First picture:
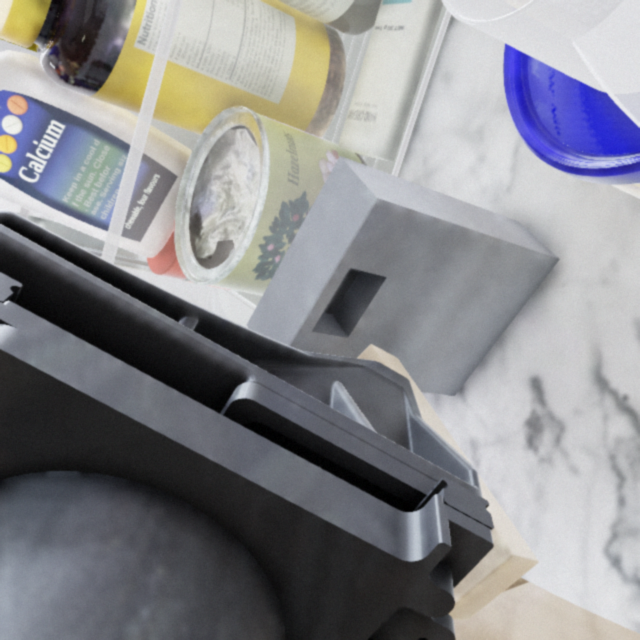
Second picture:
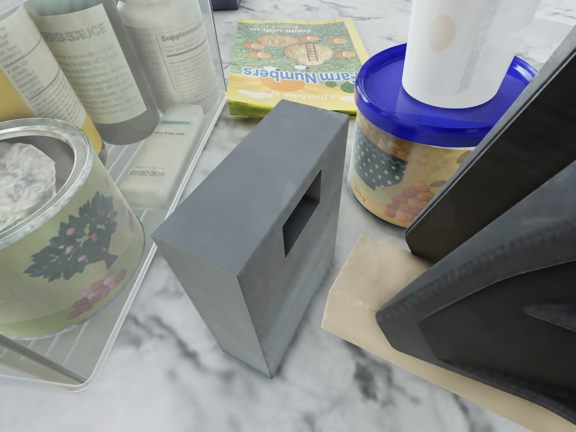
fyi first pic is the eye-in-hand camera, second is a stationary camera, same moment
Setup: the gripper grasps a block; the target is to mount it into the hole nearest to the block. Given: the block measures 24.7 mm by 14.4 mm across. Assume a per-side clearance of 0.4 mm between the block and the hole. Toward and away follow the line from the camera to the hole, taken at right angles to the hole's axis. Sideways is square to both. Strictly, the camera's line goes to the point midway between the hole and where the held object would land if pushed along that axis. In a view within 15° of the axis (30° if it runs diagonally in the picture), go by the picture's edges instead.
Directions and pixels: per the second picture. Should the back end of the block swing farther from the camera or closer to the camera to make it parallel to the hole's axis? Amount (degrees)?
0.1 deg farther
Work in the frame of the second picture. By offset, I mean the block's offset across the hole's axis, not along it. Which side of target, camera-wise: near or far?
Near.
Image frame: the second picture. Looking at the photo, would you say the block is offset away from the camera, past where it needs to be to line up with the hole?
No
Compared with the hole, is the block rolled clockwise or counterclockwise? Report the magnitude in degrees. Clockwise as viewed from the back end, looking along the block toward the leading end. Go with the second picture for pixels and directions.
15.3 deg clockwise
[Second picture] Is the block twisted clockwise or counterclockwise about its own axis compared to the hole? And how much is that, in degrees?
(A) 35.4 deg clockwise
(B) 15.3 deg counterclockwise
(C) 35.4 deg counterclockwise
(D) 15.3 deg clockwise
D
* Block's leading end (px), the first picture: [357, 377]
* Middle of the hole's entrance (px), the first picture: [348, 304]
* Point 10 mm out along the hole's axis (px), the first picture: [362, 324]
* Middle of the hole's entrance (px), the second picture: [303, 212]
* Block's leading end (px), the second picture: [341, 278]
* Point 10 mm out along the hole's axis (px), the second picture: [333, 223]
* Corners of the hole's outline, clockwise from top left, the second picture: [321, 168], [320, 201], [285, 258], [282, 227]
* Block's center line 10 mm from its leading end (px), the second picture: [377, 293]
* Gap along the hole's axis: 0.018 m
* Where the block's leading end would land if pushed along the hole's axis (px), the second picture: [281, 252]
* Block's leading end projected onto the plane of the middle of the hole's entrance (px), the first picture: [333, 339]
